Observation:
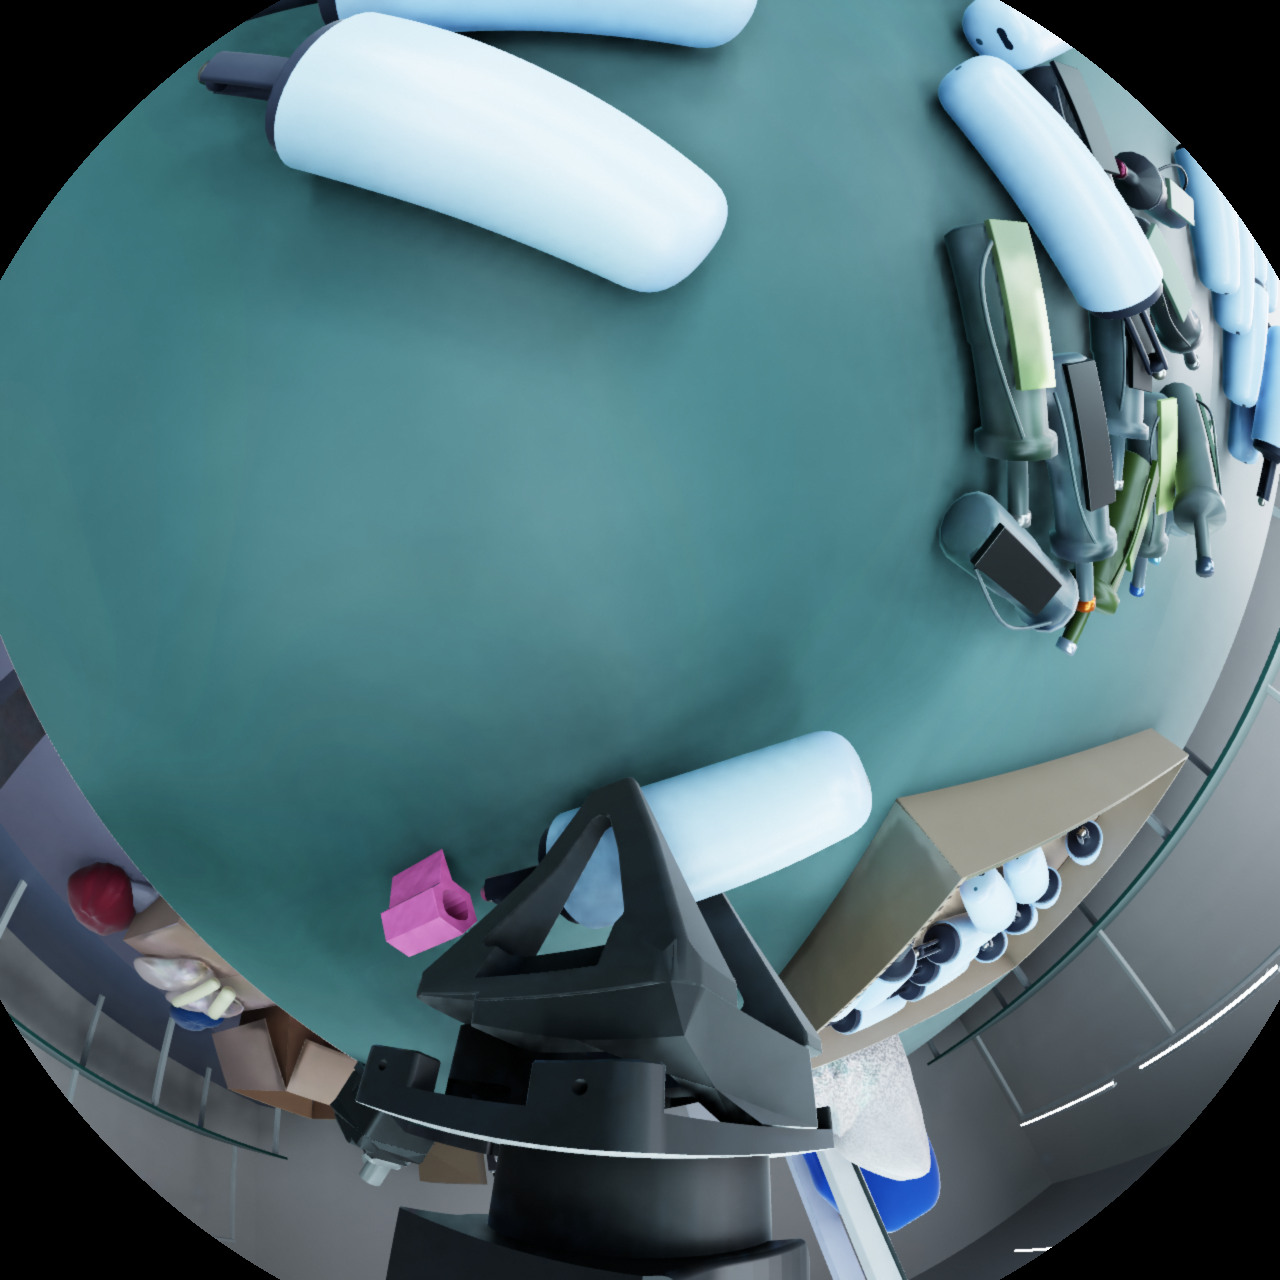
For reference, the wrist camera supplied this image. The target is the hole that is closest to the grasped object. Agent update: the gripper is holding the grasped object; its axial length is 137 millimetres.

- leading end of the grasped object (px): (483, 894)
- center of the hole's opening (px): (455, 905)
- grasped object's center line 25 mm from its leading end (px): (535, 882)

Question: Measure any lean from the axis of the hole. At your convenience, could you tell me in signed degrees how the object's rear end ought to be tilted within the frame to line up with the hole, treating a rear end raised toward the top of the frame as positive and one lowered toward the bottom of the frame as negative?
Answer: +11°

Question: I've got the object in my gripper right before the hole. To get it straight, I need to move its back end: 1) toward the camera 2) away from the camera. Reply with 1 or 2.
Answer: 2

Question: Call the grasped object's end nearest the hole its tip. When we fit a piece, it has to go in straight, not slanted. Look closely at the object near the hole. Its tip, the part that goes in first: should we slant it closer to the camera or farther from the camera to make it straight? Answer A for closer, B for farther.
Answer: A
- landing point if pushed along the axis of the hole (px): (471, 900)
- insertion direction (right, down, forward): [-0.82, 0.56, 0.10]

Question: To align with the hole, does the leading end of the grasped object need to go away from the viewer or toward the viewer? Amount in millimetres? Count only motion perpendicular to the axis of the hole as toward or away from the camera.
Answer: 9.8 mm toward

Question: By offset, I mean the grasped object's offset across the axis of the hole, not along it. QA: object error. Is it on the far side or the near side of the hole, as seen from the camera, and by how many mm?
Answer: Far side, 9.8 mm
